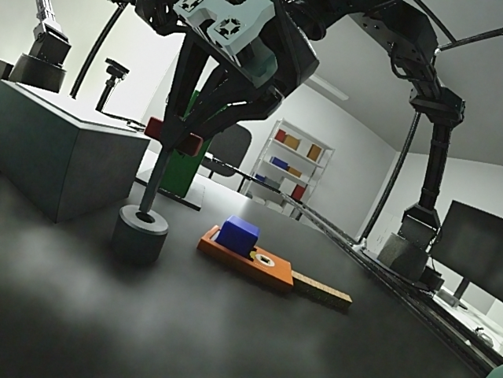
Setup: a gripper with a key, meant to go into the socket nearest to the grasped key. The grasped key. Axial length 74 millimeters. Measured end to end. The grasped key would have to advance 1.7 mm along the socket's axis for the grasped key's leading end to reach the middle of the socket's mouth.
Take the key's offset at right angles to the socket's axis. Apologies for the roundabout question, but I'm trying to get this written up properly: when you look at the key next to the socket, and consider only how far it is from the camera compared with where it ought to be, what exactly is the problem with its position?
It's too far from the camera

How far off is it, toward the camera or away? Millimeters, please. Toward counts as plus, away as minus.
-7.2 mm

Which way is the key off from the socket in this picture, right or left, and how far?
Left, 3.1 mm

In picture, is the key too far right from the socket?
No

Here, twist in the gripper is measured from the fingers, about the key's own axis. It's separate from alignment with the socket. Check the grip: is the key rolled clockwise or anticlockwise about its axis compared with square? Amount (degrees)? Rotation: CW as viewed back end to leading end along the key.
Can't tell exactly from this view: probably between 20 deg clockwise and 30 deg anticlockwise. I'd look again from closer, or from another side.

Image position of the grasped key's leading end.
(143, 211)

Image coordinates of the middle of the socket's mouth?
(145, 217)

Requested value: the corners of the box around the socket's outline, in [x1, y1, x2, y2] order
[136, 212, 154, 223]

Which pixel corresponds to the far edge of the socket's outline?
(146, 213)

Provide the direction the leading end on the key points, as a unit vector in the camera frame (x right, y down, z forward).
[-0.43, 0.89, 0.12]

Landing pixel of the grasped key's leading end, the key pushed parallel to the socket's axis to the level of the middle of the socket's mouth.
(143, 212)

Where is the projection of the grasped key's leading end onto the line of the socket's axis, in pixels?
(146, 215)
